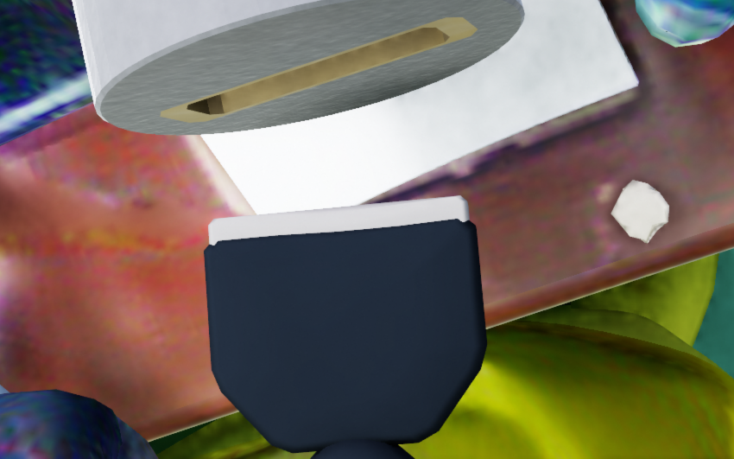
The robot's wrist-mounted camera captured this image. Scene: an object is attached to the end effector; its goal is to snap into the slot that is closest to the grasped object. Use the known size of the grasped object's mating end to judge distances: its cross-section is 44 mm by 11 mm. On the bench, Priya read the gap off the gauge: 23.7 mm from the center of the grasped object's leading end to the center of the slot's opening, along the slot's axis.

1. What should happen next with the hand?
Swing the object's tail end 9° right, pivoting on its leading end. Twist it 14° counterclockwise, as seen from its tail end. Move the object 1.5 mm right and 2.8 mm away from the camera. Then guide it straight in.

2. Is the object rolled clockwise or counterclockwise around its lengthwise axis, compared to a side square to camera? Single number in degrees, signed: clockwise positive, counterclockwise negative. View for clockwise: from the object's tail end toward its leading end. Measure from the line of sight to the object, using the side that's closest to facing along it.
-8
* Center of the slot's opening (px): x=316, y=73
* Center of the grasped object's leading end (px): x=339, y=208
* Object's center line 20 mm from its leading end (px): x=349, y=331
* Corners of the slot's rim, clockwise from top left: x=179, y=107, x=431, y=24, x=453, y=39, x=216, y=116
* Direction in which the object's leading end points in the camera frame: [-0.09, -0.99, 0.11]
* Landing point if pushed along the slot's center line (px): x=306, y=71
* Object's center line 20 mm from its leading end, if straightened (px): x=368, y=328
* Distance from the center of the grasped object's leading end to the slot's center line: 3.2 mm
